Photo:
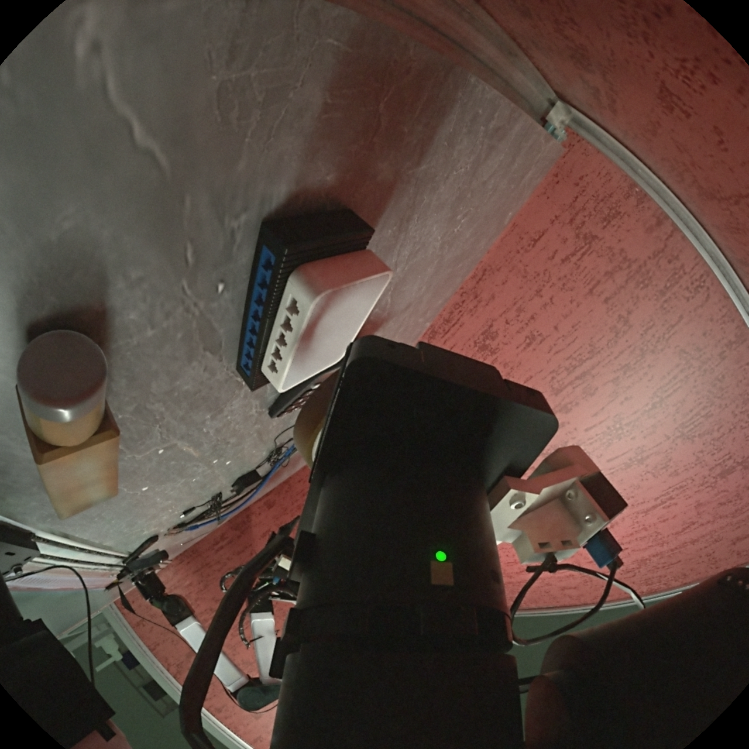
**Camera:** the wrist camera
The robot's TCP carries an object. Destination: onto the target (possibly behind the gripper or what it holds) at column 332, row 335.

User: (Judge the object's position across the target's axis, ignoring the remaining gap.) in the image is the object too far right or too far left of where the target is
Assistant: too far left
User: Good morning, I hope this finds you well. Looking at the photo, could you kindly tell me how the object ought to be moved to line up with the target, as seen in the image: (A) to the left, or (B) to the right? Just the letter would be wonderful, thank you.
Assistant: B
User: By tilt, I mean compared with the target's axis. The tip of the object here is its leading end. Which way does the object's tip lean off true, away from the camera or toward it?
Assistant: Away
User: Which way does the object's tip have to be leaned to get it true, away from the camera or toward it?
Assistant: Toward
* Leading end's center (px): (357, 408)
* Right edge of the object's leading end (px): (410, 361)
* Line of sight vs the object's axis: 60 degrees
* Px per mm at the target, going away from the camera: 0.5
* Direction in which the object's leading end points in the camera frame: [-0.59, -0.61, 0.53]
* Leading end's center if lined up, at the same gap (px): (380, 389)
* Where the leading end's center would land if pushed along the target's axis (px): (310, 354)
